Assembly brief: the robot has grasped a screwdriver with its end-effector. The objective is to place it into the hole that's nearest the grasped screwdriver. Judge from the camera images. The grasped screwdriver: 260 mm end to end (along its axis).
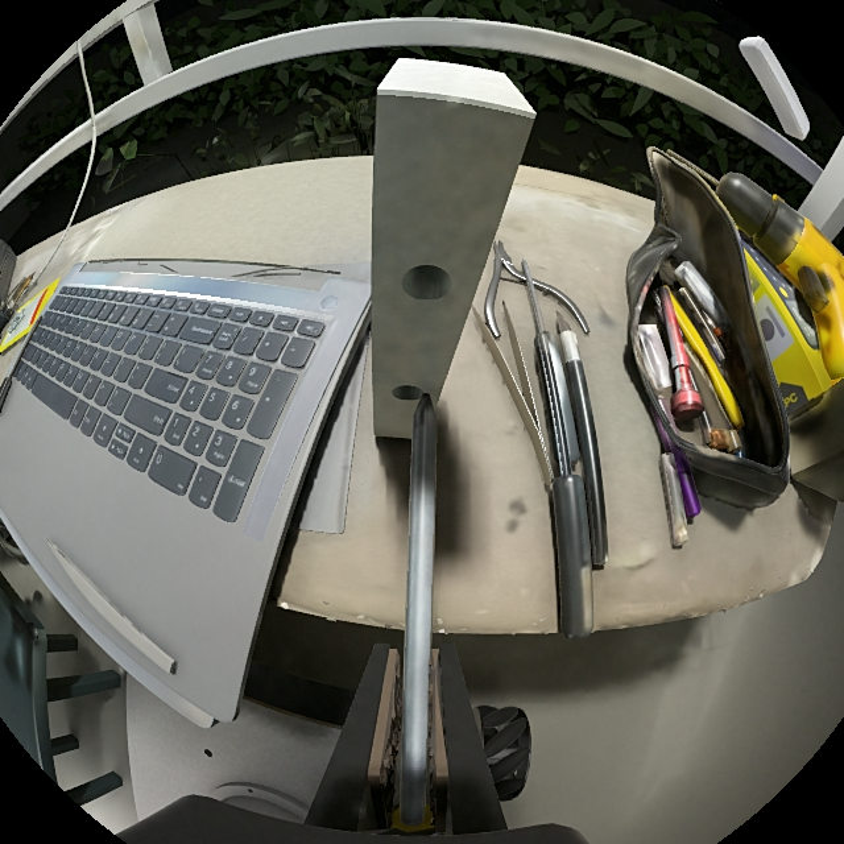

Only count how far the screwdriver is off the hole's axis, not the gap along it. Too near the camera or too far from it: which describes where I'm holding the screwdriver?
Too near the camera.
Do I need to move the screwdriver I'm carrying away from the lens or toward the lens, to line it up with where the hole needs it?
I need to move it away from the lens.
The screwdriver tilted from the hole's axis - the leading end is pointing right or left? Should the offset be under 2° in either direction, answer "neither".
neither
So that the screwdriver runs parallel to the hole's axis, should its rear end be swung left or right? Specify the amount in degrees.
left, 1°
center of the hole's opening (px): [407, 393]
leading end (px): [425, 392]
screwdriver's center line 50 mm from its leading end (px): [420, 547]
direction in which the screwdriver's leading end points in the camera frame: [0.03, -0.92, 0.39]
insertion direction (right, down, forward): [0.04, -0.92, 0.39]
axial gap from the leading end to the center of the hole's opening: 0.8 mm
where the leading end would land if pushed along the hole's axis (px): [425, 390]
